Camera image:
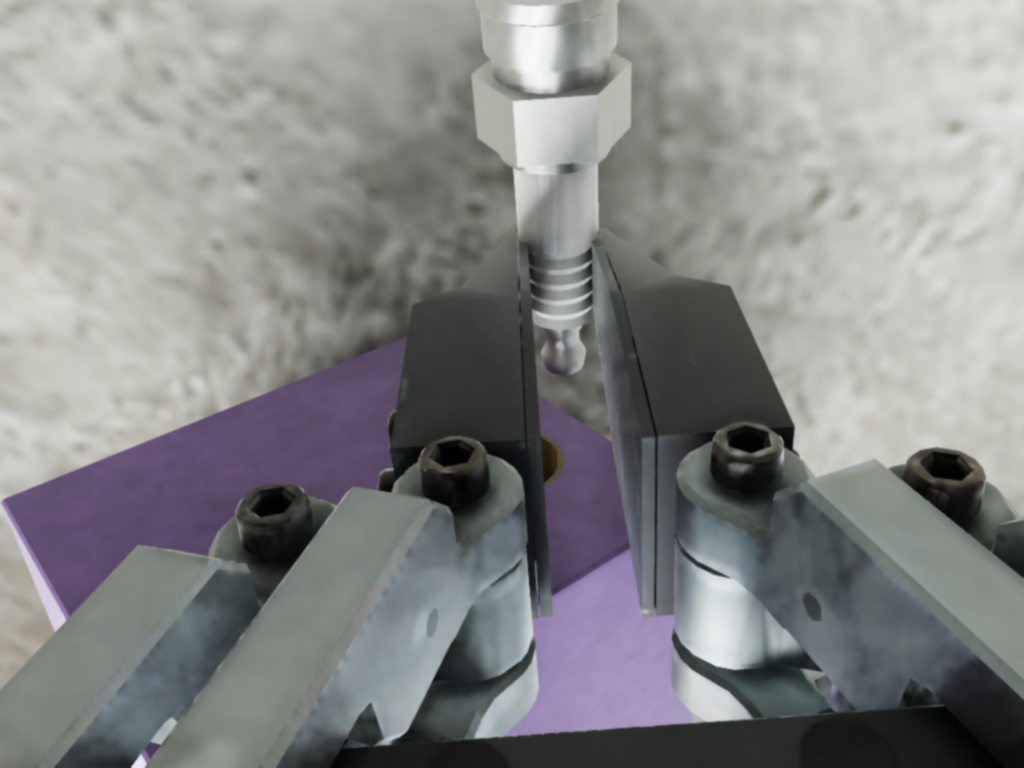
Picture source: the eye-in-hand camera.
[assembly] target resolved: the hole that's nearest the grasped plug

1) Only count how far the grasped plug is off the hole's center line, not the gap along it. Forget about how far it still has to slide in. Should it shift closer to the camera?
Yes
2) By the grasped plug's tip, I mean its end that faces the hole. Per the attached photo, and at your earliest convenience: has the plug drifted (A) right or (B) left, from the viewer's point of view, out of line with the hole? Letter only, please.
A
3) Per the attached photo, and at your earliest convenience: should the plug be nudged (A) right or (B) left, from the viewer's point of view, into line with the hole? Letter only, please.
B
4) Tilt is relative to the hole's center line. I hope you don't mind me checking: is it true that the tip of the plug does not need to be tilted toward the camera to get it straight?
No
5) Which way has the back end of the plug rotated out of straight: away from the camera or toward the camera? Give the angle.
Toward the camera, 9°
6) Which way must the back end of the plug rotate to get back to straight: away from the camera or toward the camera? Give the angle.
Away from the camera, 9°
